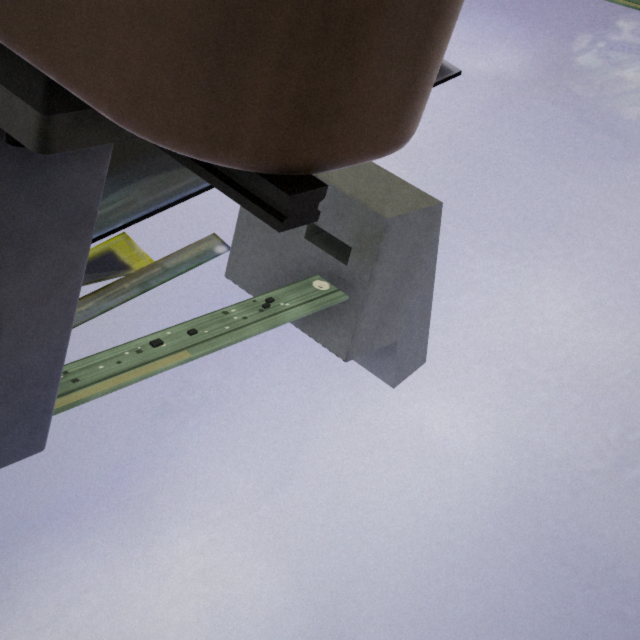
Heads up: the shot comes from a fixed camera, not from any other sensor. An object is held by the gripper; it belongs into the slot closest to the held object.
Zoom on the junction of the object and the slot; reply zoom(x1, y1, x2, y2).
zoom(160, 160, 400, 400)
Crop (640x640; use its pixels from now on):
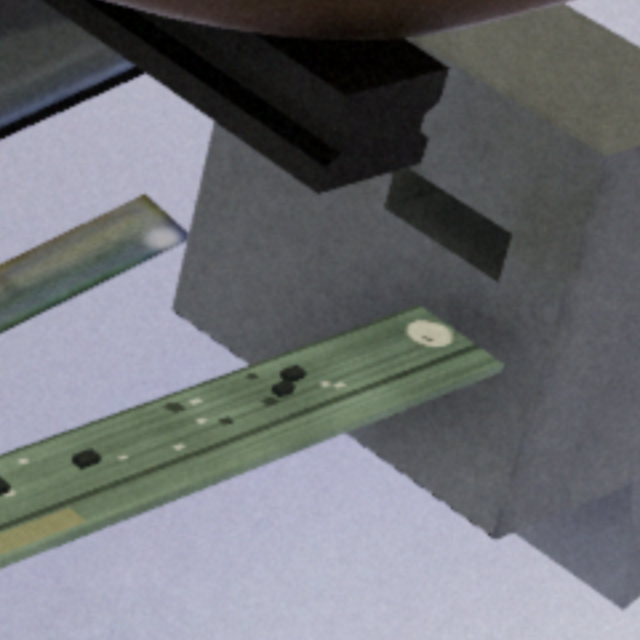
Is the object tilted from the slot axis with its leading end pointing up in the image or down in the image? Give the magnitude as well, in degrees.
up, 1.3°
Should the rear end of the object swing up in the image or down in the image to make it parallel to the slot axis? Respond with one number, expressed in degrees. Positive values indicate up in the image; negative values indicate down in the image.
1.3
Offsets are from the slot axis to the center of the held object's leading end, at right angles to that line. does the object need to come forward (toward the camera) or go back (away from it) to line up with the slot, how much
back, 3.5 mm
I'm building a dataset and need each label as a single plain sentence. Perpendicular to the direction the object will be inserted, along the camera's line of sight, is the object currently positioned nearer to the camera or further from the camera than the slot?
It is positioned nearer to the camera.
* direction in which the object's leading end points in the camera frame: [0.65, -0.26, 0.71]
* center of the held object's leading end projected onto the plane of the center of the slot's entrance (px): (504, 322)
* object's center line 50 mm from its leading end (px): (110, 469)
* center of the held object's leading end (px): (459, 337)
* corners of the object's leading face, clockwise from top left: (419, 304), (503, 363), (501, 372), (416, 312)
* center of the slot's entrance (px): (447, 220)
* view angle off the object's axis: 43.3°
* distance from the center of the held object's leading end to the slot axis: 12.6 mm
